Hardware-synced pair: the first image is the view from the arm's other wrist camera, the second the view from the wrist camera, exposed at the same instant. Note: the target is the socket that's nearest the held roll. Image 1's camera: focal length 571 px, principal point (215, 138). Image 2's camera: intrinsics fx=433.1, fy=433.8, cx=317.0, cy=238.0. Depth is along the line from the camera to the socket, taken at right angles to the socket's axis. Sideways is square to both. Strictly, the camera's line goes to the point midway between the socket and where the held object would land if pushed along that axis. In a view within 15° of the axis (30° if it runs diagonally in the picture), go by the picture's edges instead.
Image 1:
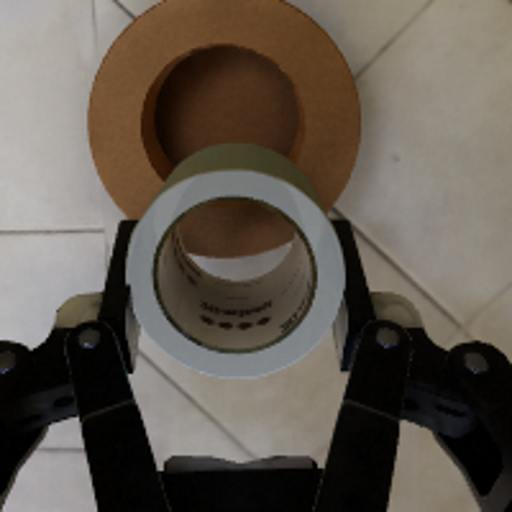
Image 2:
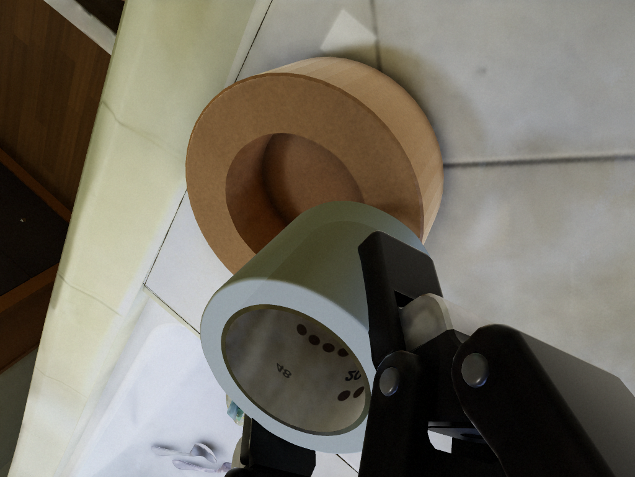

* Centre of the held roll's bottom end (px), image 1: (236, 225)
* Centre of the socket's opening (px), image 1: (222, 127)
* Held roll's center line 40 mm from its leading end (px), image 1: (234, 266)
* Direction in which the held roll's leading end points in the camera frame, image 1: [0.05, -0.13, 0.99]
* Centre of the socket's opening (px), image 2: (292, 211)
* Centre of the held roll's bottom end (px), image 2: (354, 277)
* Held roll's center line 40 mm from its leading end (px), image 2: (304, 354)
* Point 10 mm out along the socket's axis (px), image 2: (279, 222)
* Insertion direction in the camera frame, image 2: [0.40, -0.46, 0.79]
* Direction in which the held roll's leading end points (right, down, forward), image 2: [0.40, -0.45, 0.80]
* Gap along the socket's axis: 12.0 mm
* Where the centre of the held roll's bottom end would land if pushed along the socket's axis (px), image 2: (365, 260)
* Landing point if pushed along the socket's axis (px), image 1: (237, 215)
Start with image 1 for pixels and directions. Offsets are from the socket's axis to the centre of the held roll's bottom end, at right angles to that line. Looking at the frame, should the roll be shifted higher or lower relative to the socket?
Higher
